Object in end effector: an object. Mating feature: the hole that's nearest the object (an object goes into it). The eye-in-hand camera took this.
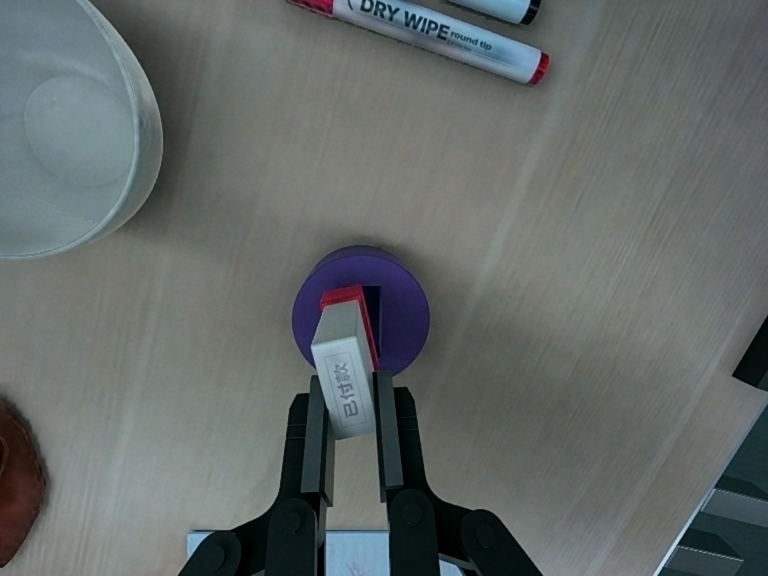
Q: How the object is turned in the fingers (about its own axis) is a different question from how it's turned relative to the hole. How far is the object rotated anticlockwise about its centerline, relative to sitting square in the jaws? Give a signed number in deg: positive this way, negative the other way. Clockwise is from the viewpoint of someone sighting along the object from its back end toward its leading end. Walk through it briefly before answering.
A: Across its leading end, its midline runs from [332, 327] to [369, 320]
Square in the fingers, that would run from [332, 325] to [369, 322]
So it's rolled about 9° anticlockwise
Final answer: +9
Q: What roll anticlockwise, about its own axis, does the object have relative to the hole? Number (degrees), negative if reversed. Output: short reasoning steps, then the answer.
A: Across its leading end, its midline runs from [332, 327] to [369, 320]
Matched to the hole, that would run from [332, 324] to [369, 323]
So it's rolled about 12° anticlockwise
Final answer: +12
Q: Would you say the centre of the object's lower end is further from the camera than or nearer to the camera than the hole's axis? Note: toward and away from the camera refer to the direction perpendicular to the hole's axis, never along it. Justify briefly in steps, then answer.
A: Leading end at [351, 323], hole at [361, 322]
Gap along the axis ≈ 13.9 mm
Pushed straight in, it lands at [351, 315]
Its miss has a component of 8.1 px nearer to the camera
Scale that way ≈ 1.77 px/mm
Offset = 8.1 / 1.77 = 4.6 mm
Final answer: Nearer
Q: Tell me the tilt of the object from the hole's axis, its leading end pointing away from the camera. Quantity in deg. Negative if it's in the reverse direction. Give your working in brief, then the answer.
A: If it were straight, the object would be seen about 20° from end-on
It's seen about 19° from end-on
Its back end leans 20 - 19 = 1° nearer to the camera, so its leading end points further from the camera
Final answer: +1
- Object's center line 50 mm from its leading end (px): [347, 368]
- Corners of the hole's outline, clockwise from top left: [341, 286], [382, 286], [381, 357], [342, 358]
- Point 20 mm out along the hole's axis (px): [362, 337]
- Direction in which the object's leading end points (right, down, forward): [-0.06, -0.22, 0.97]
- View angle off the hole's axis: 20 degrees
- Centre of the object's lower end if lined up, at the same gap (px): [362, 332]
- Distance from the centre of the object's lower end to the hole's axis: 7.2 mm
